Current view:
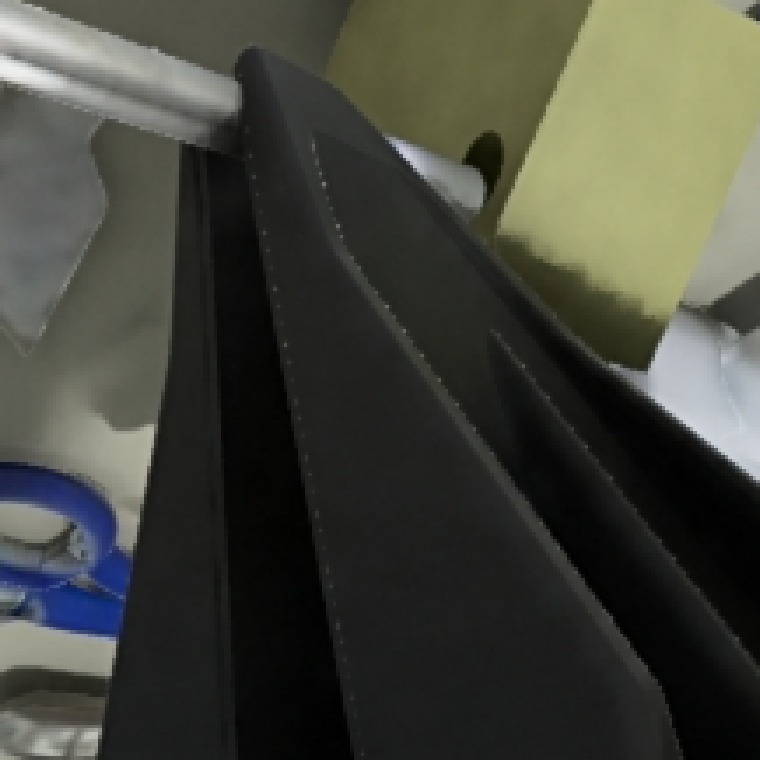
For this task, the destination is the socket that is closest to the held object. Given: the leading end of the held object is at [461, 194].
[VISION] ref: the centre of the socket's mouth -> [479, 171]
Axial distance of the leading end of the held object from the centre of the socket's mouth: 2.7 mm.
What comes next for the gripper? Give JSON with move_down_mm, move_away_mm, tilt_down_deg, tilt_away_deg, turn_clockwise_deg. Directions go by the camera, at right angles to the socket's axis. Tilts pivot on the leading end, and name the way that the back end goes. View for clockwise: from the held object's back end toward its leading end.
{"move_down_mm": -3.3, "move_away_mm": 2.7, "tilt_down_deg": 0, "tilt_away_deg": 20, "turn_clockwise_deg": 0}
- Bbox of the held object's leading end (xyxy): [438, 165, 484, 224]
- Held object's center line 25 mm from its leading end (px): [305, 142]
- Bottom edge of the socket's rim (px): [465, 212]
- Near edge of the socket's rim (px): [499, 178]
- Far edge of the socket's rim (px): [460, 165]
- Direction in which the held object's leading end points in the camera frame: [0.67, 0.26, 0.70]
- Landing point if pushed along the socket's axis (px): [480, 201]
